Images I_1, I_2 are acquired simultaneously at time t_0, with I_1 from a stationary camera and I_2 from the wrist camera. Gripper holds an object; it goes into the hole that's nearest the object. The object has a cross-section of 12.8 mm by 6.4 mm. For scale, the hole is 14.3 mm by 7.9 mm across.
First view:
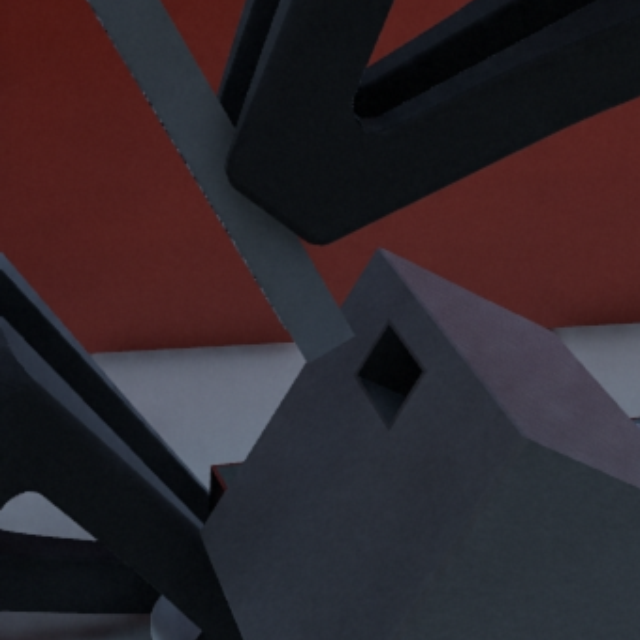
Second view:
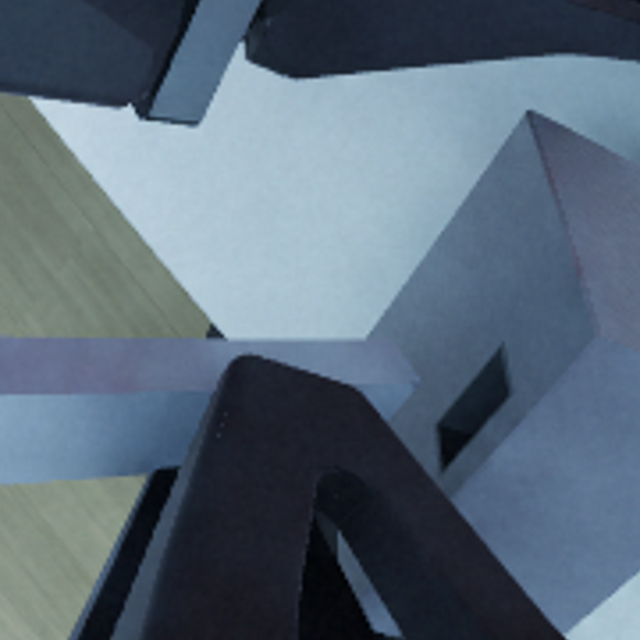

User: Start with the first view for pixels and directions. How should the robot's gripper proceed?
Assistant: Swing the object's tail end 31° down in the image and 4° farther from the camera, pivoting on its leading end. Turn it 2° clockwise, as seen from its tail end. Move the object 1.1 mm down in the image and 2.2 mm farther from the camera. Then guide it straight in.
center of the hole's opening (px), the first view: (389, 373)
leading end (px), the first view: (318, 331)
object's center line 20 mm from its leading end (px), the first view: (238, 196)
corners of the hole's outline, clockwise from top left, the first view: (389, 324), (422, 371), (389, 424), (356, 375)
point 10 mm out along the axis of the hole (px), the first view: (322, 343)
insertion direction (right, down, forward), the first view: [0.72, 0.40, 0.57]
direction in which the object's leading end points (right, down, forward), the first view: [0.36, 0.80, 0.47]
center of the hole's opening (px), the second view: (471, 410)
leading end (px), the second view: (376, 397)
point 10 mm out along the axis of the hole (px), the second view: (399, 383)
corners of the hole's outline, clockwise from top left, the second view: (500, 348), (509, 395), (442, 470), (437, 423)
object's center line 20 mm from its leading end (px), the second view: (240, 404)
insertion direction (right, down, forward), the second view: [0.89, 0.38, 0.25]
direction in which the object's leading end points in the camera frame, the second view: [0.73, 0.08, 0.68]
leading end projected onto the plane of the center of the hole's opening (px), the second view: (465, 429)
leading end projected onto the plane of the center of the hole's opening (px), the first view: (400, 368)

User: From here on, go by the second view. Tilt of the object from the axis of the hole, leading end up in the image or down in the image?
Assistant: up

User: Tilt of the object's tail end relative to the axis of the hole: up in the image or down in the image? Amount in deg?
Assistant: 16° down
